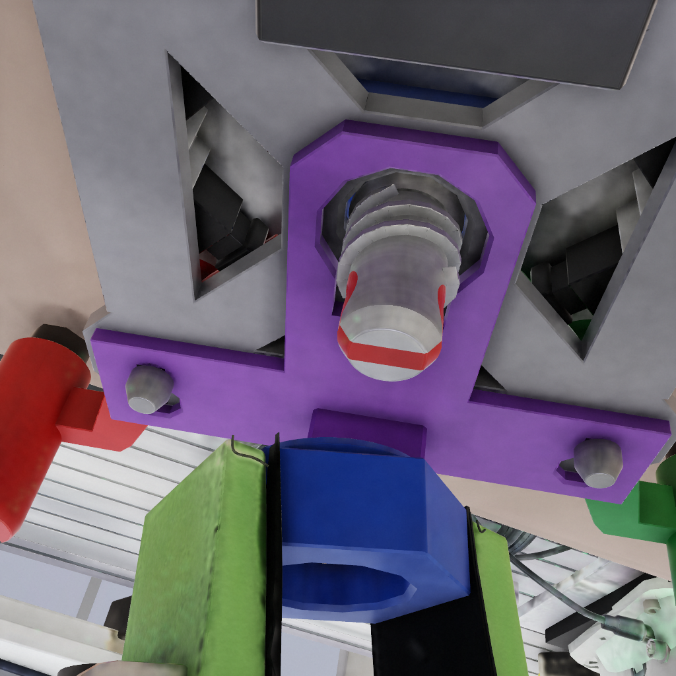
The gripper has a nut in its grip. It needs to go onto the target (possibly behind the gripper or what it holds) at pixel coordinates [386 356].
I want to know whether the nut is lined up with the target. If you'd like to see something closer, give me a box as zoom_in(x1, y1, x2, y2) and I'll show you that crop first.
zoom_in(130, 180, 540, 590)
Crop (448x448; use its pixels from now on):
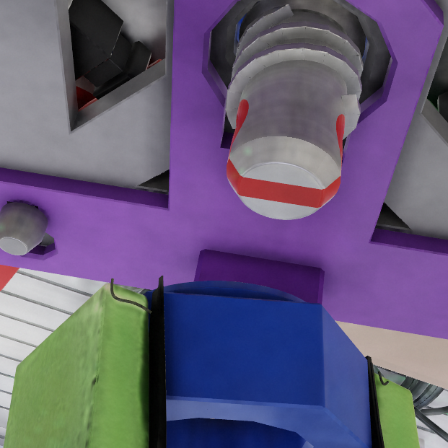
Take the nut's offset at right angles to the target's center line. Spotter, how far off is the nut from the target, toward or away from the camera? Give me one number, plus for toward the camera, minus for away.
-8 mm
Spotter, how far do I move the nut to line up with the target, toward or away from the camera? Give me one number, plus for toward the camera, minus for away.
+8 mm
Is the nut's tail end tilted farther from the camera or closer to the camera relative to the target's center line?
Farther
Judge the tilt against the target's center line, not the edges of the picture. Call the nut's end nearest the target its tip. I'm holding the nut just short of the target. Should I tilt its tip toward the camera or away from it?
Away from the camera.
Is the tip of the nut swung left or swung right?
It's swung left.
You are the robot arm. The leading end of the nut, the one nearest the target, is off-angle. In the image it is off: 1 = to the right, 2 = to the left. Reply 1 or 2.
2
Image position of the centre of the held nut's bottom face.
(222, 323)
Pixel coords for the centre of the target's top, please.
(280, 192)
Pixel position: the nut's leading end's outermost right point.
(328, 329)
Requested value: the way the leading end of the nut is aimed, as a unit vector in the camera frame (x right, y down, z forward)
[0.04, -0.83, 0.56]
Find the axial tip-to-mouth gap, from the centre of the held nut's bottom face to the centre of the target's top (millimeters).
17 mm
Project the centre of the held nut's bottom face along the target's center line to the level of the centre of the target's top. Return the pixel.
(239, 224)
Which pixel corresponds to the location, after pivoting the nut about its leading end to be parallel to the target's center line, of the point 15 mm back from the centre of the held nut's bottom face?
(203, 431)
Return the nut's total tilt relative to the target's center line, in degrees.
10 degrees
